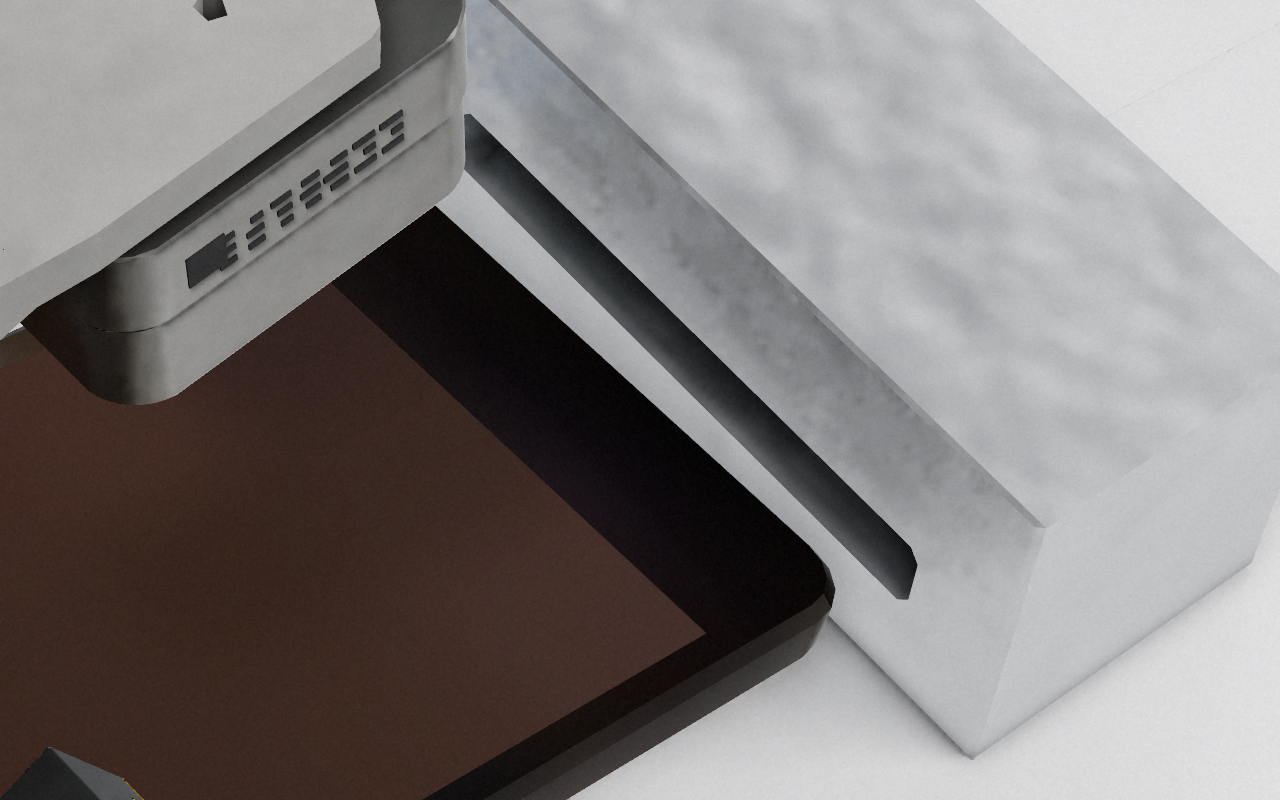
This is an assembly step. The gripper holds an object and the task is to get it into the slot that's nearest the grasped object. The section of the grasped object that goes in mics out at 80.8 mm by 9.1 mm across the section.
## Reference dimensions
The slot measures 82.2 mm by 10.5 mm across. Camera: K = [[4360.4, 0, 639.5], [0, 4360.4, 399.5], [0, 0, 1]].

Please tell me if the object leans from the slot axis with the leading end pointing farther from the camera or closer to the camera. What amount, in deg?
farther, 13°
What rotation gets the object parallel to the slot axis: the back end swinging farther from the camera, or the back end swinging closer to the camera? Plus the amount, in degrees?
farther, 13°
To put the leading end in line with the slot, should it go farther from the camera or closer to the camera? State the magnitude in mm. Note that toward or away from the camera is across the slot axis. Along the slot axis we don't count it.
farther, 0.2 mm
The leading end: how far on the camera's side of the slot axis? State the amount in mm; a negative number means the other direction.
+0.2
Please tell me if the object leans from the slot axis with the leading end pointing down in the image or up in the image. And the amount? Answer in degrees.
down, 3°
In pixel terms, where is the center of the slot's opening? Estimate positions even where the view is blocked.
(678, 350)
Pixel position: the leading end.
(611, 390)
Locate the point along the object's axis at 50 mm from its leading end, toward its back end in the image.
(299, 551)
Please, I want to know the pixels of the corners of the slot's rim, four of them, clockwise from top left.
(462, 105), (920, 556), (905, 608), (455, 161)
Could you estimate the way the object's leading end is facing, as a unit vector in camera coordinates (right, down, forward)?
[0.68, -0.35, 0.64]
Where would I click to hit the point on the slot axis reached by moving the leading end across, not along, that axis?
(612, 391)
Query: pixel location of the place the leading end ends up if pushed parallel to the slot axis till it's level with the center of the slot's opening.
(678, 348)
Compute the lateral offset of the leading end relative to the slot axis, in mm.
0.3 mm
